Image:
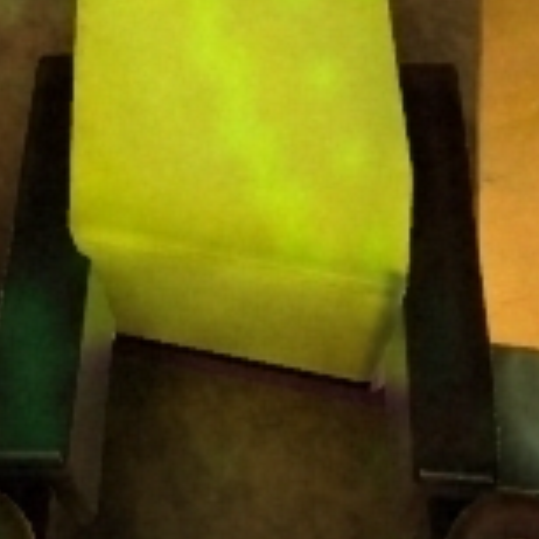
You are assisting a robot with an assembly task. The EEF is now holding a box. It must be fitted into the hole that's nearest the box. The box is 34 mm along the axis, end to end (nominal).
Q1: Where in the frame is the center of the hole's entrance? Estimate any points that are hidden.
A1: (240, 221)
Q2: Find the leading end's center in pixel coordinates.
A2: (234, 221)
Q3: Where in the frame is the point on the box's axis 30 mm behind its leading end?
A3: (231, 118)
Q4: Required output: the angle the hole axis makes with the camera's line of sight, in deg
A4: 13 degrees
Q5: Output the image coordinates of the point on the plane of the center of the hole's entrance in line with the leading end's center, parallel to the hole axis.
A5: (234, 224)
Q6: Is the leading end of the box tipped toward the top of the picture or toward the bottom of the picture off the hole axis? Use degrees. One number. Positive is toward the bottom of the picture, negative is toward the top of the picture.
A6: 4
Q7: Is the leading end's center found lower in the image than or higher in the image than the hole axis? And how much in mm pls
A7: 0 mm
